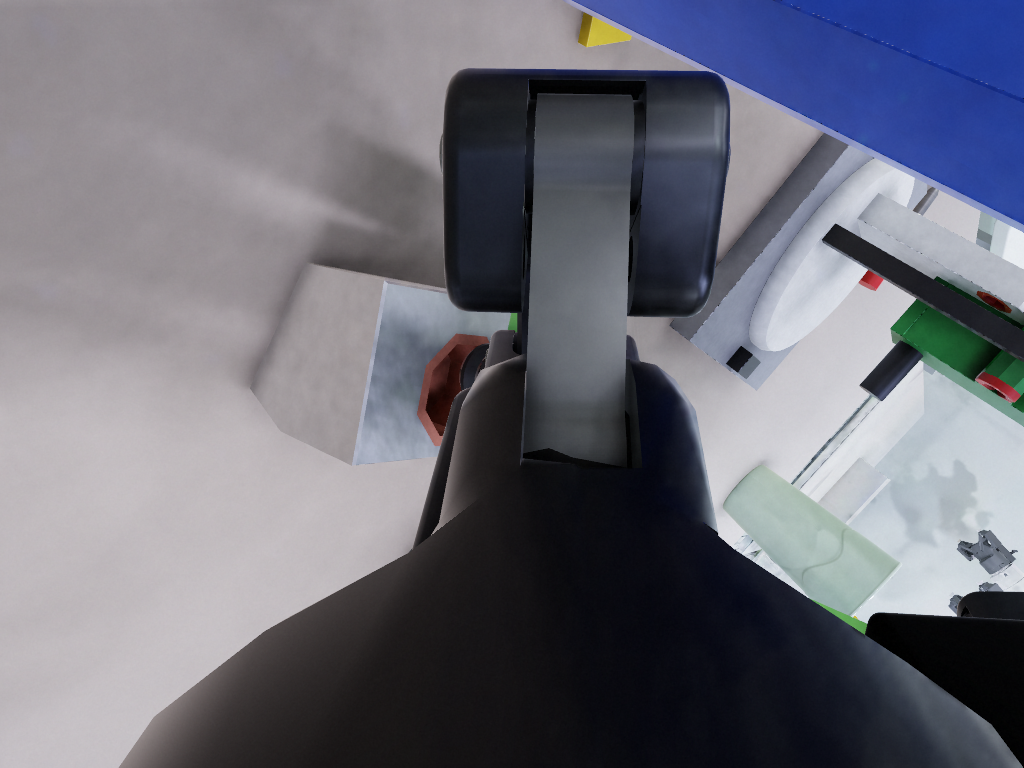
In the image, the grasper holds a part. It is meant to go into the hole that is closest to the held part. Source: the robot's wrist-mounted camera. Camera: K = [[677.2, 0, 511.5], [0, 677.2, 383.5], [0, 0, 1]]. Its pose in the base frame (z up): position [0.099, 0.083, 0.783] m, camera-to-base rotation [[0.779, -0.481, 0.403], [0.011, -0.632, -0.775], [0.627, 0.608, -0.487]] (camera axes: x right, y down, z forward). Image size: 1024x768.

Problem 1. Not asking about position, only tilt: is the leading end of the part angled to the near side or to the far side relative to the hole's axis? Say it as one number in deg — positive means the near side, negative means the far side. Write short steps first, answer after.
Leading end at [477, 372]
10 mm back along its center line: [503, 380]
If it were straight, that would be at [504, 380]
The difference has a component of 1.6 px to the near side
At about 2.21 px/mm, that's 1.6 / 2.21 = 0.7 mm
Its back end leans asin(0.7 / 10) = 4° that way, so its leading end points to the far side
So: -4
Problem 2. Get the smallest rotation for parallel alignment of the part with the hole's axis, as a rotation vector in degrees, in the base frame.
[3, 3, -2]
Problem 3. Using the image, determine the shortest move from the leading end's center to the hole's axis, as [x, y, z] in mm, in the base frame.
[-6.6, -1.2, 2.2]
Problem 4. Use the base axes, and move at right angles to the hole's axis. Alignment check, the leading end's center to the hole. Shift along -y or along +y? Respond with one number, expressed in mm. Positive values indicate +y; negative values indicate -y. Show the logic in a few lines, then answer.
Move toward the bottom of the picture ≈ 6.2 mm, along [-0.70, -0.59, 0.40]
Move to the far side ≈ -3.4 mm, along [0.67, -0.74, 0.07]
y: 6.2 × -0.59 + -3.4 × -0.74 = -1.1 mm
So: -1.1
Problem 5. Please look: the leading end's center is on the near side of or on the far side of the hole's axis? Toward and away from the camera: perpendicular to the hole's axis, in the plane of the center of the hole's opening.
Far side
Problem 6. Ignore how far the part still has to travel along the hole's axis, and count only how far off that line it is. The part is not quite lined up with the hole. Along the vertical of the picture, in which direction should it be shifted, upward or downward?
Downward
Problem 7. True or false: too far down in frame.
False
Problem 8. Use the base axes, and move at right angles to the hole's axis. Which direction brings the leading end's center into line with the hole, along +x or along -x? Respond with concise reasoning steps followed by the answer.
Move toward the bottom of the picture ≈ 6.2 mm, along [-0.70, -0.59, 0.40]
Move to the far side ≈ -3.4 mm, along [0.67, -0.74, 0.07]
x: 6.2 × -0.7 + -3.4 × 0.67 = -6.6 mm
So: -x
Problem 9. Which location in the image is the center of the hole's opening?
[461, 390]
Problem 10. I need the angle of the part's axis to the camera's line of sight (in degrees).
47
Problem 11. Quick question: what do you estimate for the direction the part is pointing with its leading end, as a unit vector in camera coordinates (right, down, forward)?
[-0.73, -0.23, 0.64]
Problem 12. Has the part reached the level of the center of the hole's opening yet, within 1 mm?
Yes
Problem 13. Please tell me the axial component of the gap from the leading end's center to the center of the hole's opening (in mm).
0.6
